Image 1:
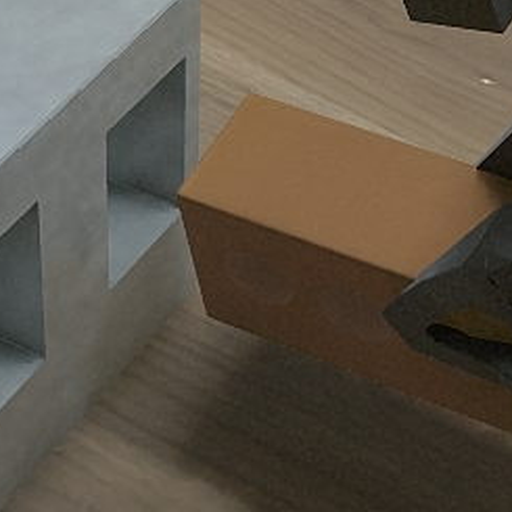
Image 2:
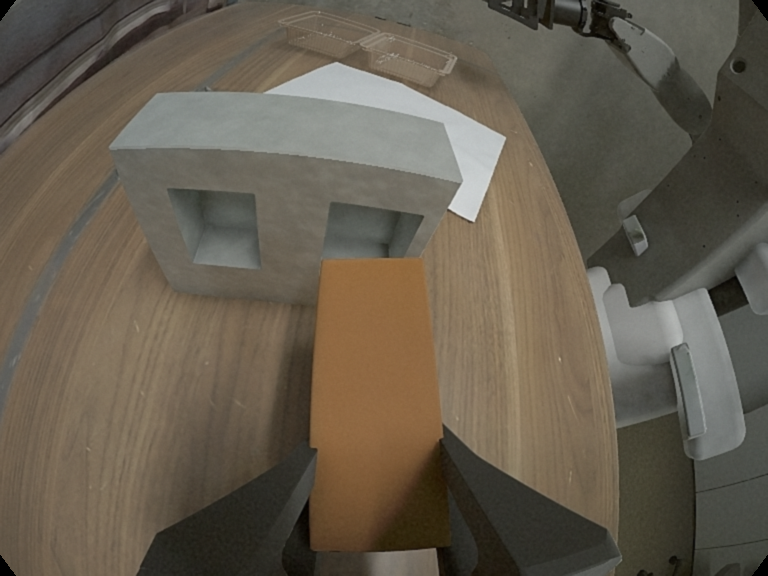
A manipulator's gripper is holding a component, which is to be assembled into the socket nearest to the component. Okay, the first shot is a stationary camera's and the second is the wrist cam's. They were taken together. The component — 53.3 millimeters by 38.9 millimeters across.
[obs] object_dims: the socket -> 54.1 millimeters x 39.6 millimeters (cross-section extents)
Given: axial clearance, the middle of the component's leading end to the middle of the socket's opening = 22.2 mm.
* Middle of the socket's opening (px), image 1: [147, 173]
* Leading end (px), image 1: [226, 204]
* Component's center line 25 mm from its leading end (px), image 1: [308, 233]
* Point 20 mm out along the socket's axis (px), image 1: [211, 198]
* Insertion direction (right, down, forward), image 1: [-0.87, -0.31, 0.37]
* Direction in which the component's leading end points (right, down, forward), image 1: [-0.87, -0.28, 0.41]
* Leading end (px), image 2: [373, 294]
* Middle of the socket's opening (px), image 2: [365, 248]
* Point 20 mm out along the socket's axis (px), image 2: [365, 284]
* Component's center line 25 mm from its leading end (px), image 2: [374, 346]
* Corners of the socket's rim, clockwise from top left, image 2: [330, 201], [425, 215], [390, 282], [318, 275]
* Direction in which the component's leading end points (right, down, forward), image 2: [-0.04, -0.83, 0.56]
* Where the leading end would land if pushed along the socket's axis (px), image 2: [372, 254]
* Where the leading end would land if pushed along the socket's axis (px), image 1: [155, 177]

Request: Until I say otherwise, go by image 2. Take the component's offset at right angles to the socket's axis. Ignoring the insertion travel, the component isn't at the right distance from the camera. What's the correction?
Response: Bring it closer to the camera.

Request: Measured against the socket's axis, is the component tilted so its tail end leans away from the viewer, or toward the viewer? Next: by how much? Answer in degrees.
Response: 3 degrees toward

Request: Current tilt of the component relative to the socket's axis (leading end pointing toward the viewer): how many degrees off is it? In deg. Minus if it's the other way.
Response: -3

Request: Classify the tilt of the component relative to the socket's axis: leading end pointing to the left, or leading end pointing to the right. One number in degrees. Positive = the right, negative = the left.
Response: 0

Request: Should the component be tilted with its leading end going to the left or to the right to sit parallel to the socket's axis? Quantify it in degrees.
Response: 0 degrees

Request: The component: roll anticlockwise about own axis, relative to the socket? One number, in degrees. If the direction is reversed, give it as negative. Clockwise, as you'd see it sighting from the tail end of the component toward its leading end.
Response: 14

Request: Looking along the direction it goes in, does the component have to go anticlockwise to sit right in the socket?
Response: No

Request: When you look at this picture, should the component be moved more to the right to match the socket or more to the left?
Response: left

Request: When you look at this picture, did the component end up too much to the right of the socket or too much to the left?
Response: right

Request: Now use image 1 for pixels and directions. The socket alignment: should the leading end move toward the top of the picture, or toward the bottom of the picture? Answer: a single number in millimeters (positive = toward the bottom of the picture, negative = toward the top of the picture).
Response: -0.2
